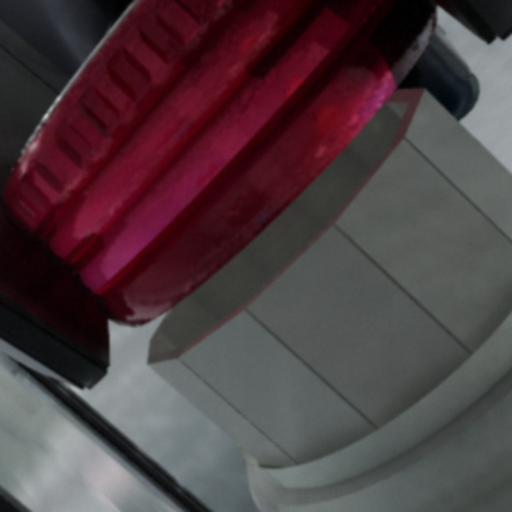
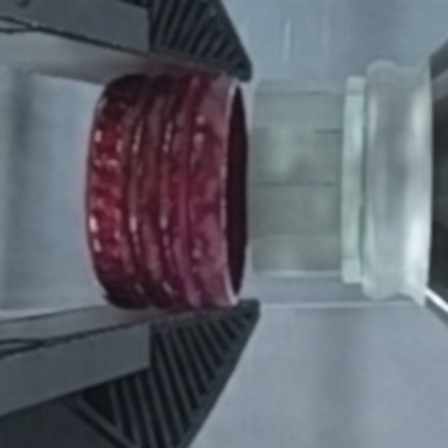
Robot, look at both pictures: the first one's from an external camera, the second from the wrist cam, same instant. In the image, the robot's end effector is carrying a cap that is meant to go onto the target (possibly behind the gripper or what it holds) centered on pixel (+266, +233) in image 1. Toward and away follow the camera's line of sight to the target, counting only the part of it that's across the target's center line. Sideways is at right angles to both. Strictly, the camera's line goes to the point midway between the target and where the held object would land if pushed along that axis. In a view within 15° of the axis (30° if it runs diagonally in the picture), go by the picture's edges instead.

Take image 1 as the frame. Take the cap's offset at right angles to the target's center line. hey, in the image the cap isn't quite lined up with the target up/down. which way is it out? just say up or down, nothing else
up

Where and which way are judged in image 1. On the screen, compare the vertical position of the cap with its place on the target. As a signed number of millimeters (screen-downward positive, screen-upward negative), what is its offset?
-3 mm

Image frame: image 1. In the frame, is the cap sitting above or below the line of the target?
Above

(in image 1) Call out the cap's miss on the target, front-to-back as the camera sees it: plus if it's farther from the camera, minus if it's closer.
+3 mm

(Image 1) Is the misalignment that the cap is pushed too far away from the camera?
Yes
